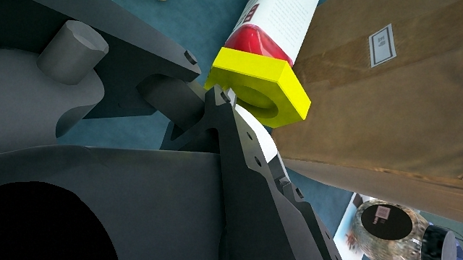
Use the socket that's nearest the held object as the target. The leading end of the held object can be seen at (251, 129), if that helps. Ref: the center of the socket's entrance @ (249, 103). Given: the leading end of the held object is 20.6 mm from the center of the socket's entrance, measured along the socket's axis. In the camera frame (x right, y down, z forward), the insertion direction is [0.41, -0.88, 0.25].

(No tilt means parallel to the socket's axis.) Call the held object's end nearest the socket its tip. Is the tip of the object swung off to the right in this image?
Yes.
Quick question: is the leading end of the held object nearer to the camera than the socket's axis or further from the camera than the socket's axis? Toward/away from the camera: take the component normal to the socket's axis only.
Nearer
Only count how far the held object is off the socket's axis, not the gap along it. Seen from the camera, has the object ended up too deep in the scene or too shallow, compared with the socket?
Too shallow
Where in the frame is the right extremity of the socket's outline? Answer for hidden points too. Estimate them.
(277, 115)
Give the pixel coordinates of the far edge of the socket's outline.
(245, 113)
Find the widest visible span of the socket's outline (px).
61
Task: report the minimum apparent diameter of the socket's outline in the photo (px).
26
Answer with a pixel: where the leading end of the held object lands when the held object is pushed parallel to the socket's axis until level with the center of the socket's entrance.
(263, 101)
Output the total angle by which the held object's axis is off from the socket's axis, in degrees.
23
